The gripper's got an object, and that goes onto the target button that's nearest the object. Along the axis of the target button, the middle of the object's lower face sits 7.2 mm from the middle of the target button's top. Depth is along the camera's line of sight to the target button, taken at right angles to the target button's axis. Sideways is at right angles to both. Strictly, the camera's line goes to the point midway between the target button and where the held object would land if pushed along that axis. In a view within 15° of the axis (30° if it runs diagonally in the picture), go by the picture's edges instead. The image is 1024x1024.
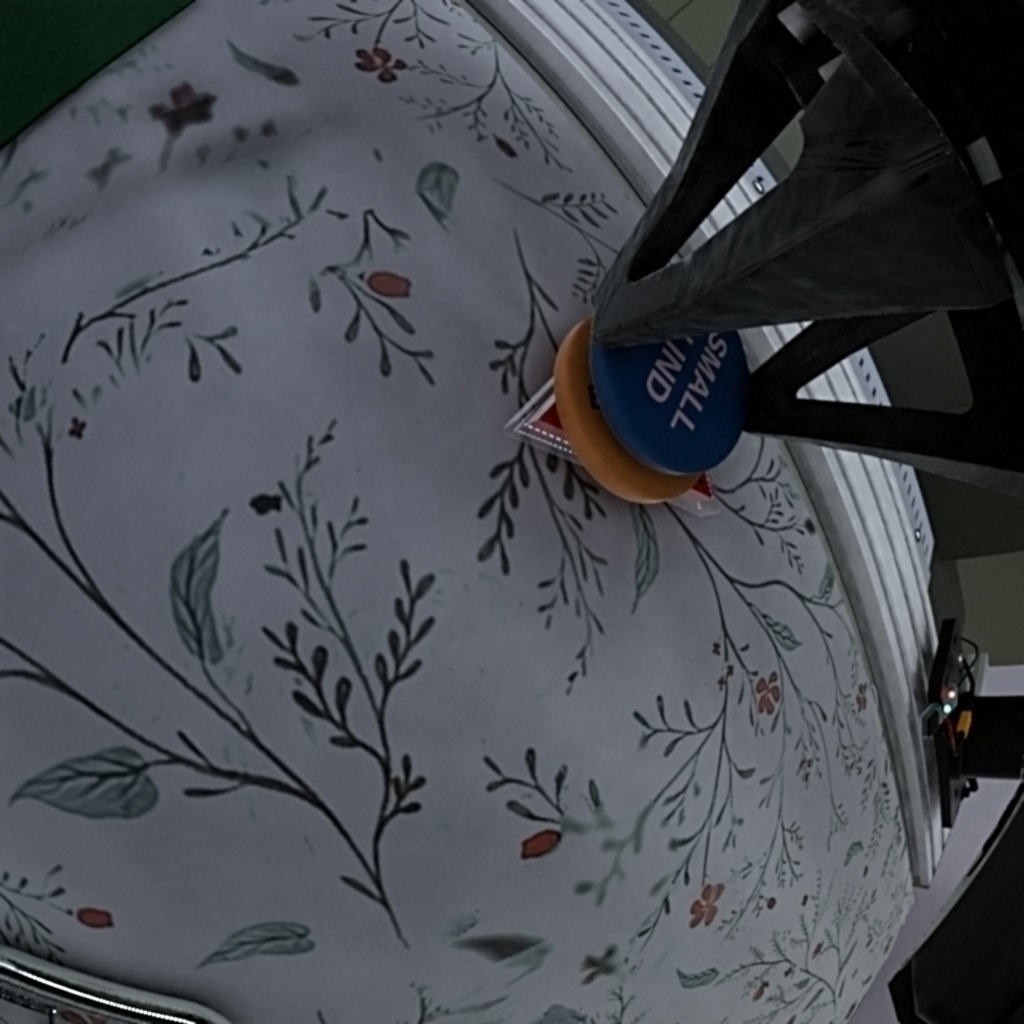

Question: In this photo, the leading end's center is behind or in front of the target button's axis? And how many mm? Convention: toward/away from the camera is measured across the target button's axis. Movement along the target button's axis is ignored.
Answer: 3.5 mm behind
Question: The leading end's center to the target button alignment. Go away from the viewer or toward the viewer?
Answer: toward
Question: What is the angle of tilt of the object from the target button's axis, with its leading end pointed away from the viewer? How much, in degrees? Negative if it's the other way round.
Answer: 7
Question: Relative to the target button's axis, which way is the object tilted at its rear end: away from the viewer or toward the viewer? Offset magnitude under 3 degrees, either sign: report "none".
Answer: toward
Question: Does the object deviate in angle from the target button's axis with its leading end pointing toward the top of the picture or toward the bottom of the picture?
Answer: up
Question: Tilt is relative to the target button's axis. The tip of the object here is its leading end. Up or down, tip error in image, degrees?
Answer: Up 9°
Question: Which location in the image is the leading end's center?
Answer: (671, 371)
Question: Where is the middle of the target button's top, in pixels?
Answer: (648, 400)
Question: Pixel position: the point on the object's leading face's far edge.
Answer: (727, 349)
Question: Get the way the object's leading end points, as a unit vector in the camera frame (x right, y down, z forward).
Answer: [-0.47, -0.05, 0.88]
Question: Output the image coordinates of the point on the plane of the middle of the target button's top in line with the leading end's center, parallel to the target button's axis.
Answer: (649, 381)
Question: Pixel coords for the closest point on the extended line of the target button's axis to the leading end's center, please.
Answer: (670, 390)
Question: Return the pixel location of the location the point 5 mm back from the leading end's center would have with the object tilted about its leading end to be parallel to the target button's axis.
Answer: (686, 364)
